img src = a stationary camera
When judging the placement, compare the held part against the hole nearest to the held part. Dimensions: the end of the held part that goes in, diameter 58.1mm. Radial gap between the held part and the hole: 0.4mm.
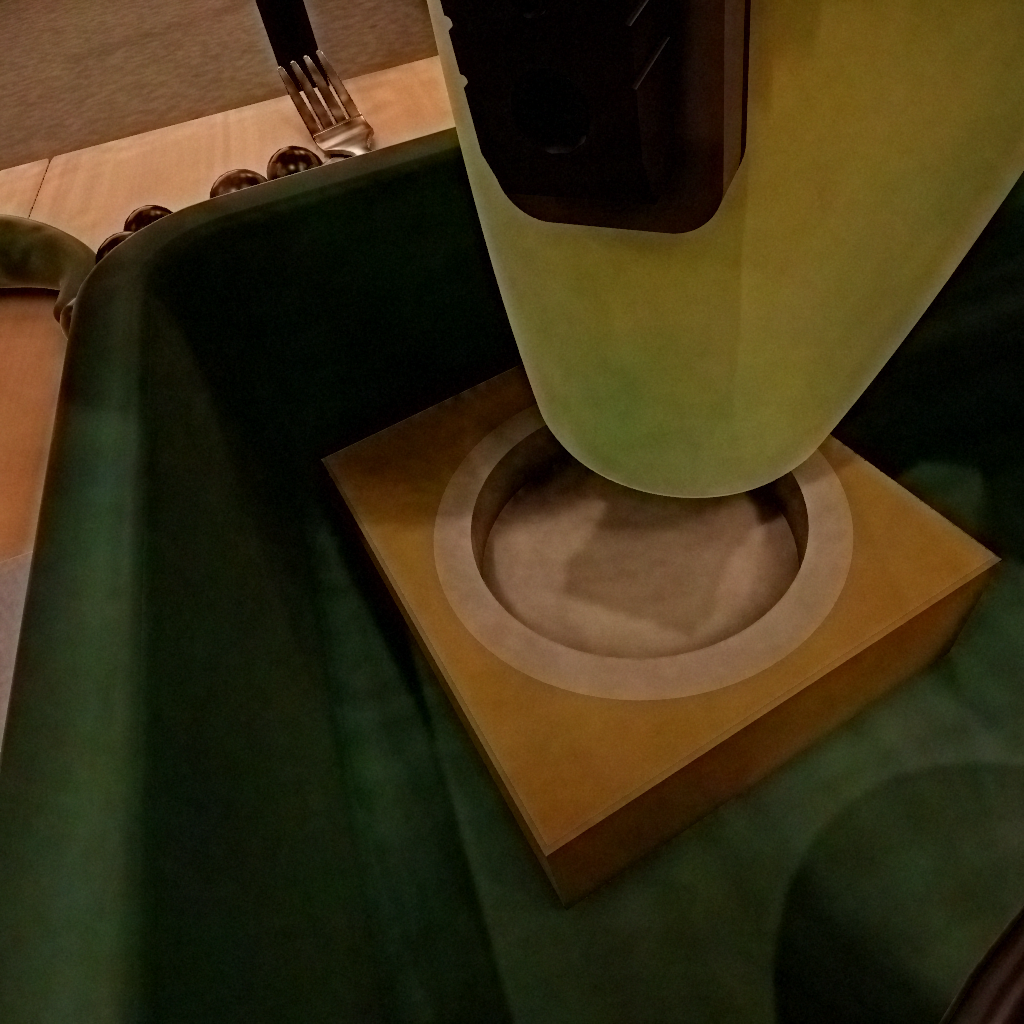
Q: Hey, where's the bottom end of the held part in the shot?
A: (679, 393)
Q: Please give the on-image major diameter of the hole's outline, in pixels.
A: 337 px
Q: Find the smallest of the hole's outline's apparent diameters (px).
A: 256 px
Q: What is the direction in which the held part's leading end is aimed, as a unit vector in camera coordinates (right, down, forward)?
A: [0.05, 0.61, 0.79]
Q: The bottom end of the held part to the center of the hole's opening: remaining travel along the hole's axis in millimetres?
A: 7.7 mm
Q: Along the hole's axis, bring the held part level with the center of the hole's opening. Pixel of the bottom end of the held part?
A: (678, 423)
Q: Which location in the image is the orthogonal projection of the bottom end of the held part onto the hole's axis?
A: (631, 483)
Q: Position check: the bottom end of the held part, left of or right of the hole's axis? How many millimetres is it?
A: right, 8.5 mm
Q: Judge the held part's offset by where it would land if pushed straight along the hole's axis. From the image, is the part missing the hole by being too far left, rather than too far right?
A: No
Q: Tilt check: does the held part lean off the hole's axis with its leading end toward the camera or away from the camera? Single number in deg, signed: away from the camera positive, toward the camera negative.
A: 2
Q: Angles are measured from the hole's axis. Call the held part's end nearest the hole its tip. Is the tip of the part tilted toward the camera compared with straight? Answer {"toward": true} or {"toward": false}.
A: {"toward": false}
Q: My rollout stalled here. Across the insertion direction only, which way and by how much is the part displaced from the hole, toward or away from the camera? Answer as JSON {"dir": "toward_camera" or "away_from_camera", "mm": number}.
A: {"dir": "away_from_camera", "mm": 22.8}
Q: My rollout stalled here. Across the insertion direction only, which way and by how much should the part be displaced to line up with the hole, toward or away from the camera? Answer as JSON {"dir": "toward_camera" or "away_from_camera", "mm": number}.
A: {"dir": "toward_camera", "mm": 22.8}
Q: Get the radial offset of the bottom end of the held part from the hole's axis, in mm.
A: 24.3 mm
